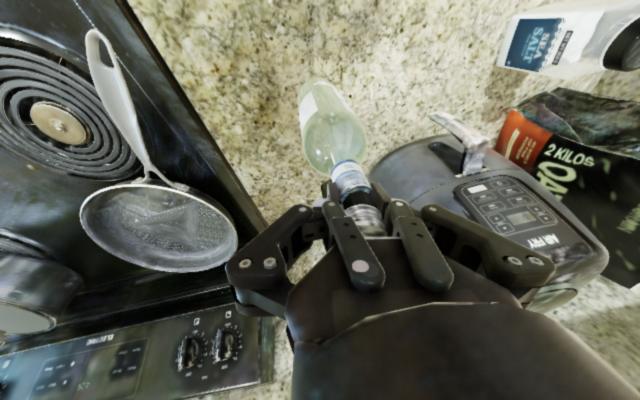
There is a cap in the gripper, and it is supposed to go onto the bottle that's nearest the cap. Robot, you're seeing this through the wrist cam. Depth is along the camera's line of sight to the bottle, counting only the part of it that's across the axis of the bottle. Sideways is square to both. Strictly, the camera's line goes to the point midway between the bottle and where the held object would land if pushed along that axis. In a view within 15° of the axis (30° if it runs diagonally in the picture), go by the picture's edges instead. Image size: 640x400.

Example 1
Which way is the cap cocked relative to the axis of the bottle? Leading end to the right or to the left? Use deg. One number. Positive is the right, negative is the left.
6

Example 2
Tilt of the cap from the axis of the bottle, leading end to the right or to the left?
Right

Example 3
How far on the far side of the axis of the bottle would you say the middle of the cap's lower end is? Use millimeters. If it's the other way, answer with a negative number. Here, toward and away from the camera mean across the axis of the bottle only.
-4.7

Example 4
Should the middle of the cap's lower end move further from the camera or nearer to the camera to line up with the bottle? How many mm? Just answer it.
Further, 4.7 mm
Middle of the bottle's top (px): [362, 215]
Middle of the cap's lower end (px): [359, 219]
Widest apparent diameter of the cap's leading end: 43 px
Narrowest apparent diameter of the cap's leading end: 28 px
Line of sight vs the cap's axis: 48°
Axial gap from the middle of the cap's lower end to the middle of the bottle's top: 6.5 mm
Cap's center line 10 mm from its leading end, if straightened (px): [363, 230]
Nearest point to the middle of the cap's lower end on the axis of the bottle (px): [365, 221]
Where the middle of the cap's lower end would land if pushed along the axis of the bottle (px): [357, 212]
